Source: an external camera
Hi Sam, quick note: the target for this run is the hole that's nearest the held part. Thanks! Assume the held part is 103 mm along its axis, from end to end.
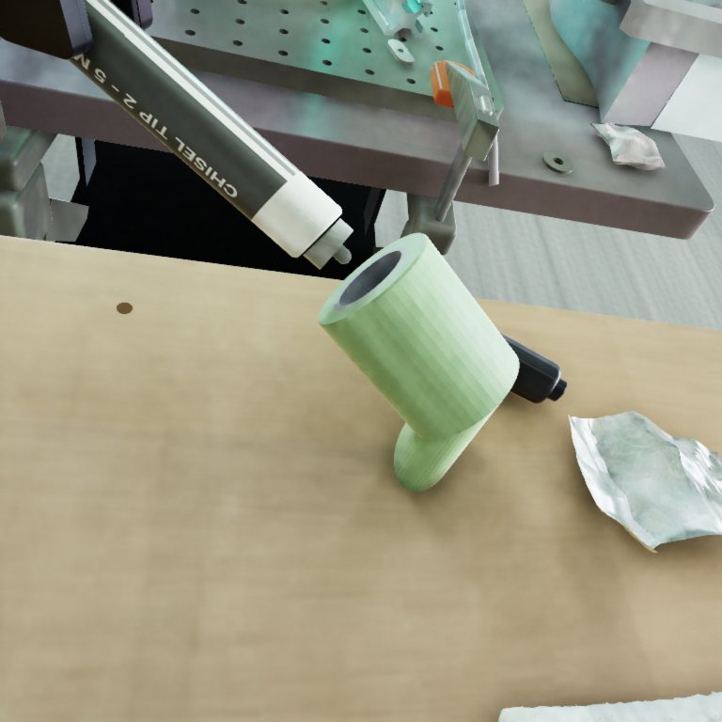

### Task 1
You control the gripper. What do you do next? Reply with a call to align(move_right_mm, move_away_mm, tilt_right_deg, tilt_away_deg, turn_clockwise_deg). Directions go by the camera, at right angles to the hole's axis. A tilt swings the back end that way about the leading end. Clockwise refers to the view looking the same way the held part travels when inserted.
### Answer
align(1.4, -3.9, 9, -9, 0)
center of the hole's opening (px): (370, 277)
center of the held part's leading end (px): (349, 261)
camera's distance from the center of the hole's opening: 15.6 cm
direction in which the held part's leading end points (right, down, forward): [0.74, 0.65, 0.17]
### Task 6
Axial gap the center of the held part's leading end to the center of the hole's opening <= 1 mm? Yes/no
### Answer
no
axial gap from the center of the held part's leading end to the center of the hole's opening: 6 mm
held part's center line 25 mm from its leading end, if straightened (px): (283, 181)
